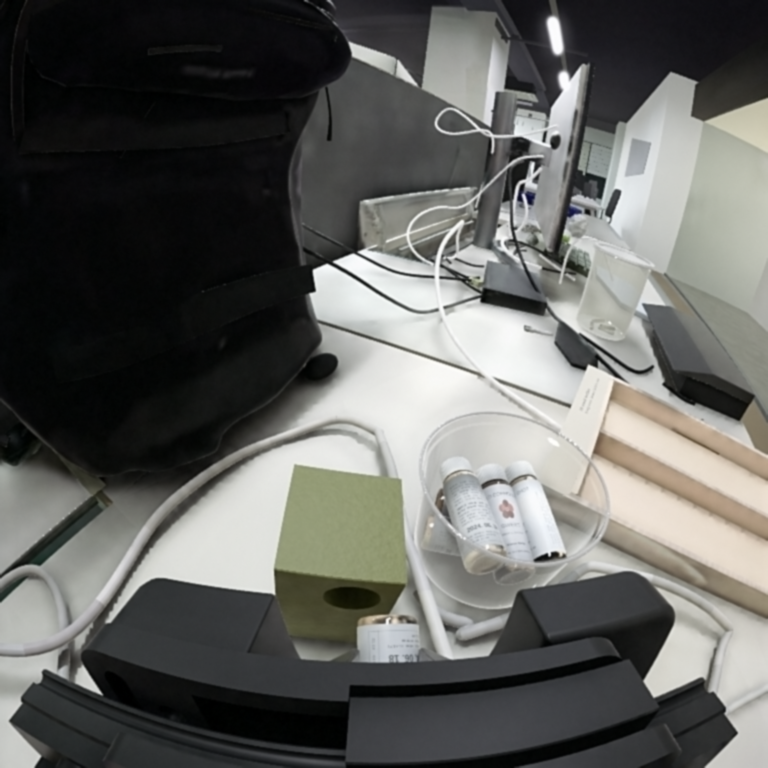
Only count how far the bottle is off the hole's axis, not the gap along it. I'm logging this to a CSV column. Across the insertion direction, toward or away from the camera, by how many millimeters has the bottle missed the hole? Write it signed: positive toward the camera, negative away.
6
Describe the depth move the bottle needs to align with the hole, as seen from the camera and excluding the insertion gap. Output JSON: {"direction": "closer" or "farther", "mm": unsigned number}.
{"direction": "farther", "mm": 6}
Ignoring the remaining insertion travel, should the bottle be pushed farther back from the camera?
Yes.
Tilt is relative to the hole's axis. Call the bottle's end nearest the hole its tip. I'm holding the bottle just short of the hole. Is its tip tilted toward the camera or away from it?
Toward the camera.
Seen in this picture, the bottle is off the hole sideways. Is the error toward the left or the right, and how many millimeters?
Toward the right, 15 mm
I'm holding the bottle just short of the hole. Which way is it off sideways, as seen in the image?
Right.
